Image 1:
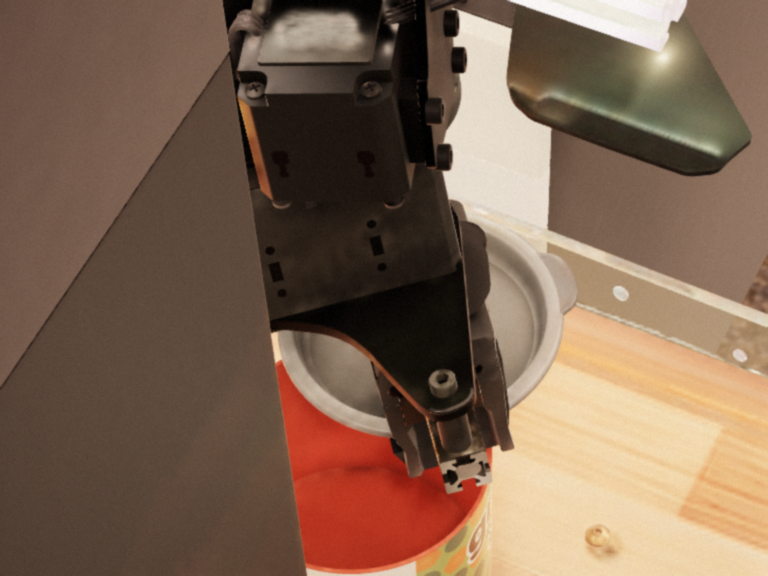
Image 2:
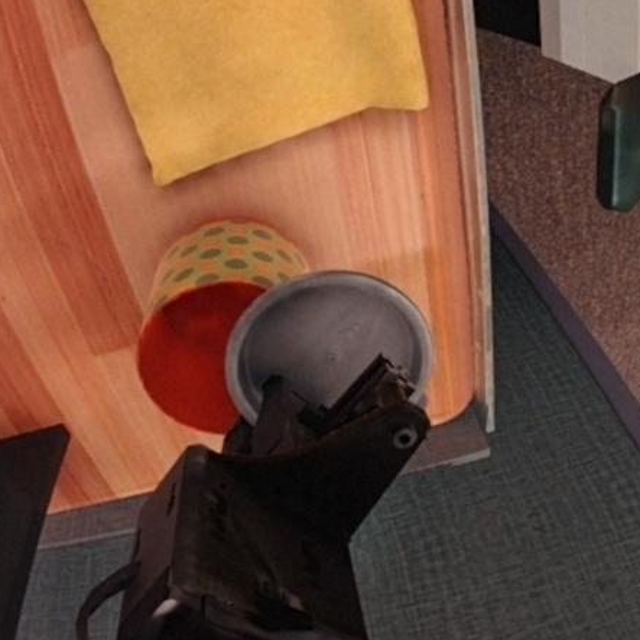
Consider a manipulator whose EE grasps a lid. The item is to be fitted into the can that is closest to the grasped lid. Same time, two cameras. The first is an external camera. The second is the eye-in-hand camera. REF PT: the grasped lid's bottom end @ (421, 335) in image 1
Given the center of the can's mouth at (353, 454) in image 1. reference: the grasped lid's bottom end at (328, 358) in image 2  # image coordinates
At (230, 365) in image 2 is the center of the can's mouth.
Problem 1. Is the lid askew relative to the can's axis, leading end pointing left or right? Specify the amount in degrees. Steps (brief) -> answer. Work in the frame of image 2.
Leading end at (328, 358)
10 mm back along its center line: (332, 375)
If it were straight, that would be at (332, 377)
The difference has a component of 0.4 px left
At about 3.23 px/mm, that's 0.4 / 3.23 = 0.1 mm
Its back end leans asin(0.1 / 10) = 1° that way, so its leading end points right
=> 1° right

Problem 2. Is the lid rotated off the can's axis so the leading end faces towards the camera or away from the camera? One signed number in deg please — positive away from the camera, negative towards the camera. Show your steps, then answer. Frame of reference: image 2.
If it were straight, the lid would be seen about 37° from end-on
It's seen about 33° from end-on
Its back end leans 37 - 33 = 4° towards the camera, so its leading end points away from the camera
=> +4

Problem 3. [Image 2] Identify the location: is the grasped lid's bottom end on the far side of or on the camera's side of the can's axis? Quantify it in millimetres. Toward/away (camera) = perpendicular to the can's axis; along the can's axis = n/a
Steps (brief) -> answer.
Image 2: leading end at (328, 358), can at (230, 365)
Image 1: leading end at (421, 335), can at (353, 454)
Let g be the gap along the axis, d the offset away from image 2's camera, and s the offset to the right in image 2
s ≈ 32.4 mm
In image 2 it looks -3.2 mm out along the axis: 0.59 g + 0.8 d - 0.11 s = -3.2
In image 1 it looks 26.6 mm out along the axis: 0.55 g - 0.53 d + 0.64 s = 26.6
Solving: g = 6.5 mm, d = -4.3 mm
=> 4.3 mm to the camera's side

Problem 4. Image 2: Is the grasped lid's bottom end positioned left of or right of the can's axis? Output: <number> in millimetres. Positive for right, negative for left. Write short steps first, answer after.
Leading end at (328, 358), can at (230, 365)
Gap along the axis ≈ 6.4 mm
Pushed straight in, it lands at (326, 347)
Its miss has a component of 97.7 px right
Scale that way ≈ 3.02 px/mm
Offset = 97.7 / 3.02 = 32.4 mm
=> +32.4
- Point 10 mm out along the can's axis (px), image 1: (352, 429)
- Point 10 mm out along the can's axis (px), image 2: (230, 384)
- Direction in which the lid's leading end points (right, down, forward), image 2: [-0.21, -0.59, 0.78]
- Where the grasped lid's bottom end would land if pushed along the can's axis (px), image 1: (422, 351)

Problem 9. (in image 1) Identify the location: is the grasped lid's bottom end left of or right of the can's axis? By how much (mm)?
16.7 mm right

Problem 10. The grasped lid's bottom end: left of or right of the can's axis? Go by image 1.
Right
